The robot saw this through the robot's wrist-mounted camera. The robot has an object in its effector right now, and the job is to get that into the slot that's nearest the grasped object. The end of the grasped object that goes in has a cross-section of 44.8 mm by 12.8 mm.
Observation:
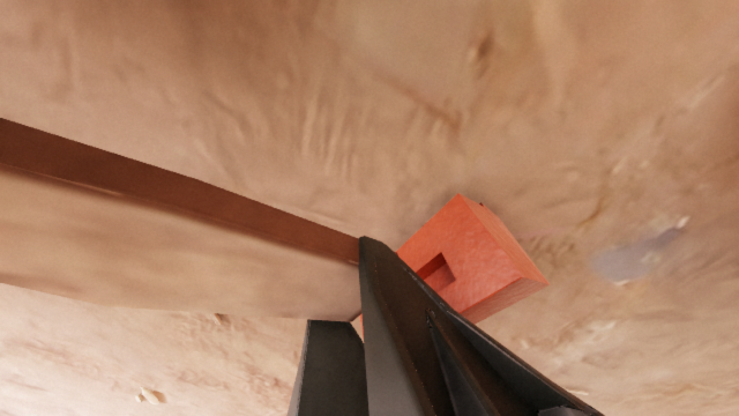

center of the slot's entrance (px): (417, 288)
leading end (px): (374, 289)
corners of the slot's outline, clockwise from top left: (388, 294), (441, 251), (456, 280), (396, 321)
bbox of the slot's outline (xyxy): [388, 251, 456, 321]
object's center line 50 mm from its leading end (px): (267, 268)
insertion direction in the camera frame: [0.81, 0.29, 0.52]
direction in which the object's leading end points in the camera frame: [0.83, 0.33, 0.45]
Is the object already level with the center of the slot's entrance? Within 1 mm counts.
no
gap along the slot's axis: 34.3 mm
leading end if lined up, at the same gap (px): (370, 281)
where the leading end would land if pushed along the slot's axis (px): (422, 295)
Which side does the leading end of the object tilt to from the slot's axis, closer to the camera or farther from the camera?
closer
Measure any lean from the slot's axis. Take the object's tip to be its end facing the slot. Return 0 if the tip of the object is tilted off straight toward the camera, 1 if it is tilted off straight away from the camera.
0
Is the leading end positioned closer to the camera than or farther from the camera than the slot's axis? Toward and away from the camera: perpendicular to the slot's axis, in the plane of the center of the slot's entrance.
closer
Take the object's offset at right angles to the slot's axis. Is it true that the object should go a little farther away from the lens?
Yes
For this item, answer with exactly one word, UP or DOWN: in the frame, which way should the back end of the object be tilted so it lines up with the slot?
DOWN
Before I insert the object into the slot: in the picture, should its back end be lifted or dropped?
Dropped
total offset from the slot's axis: 5.1 mm
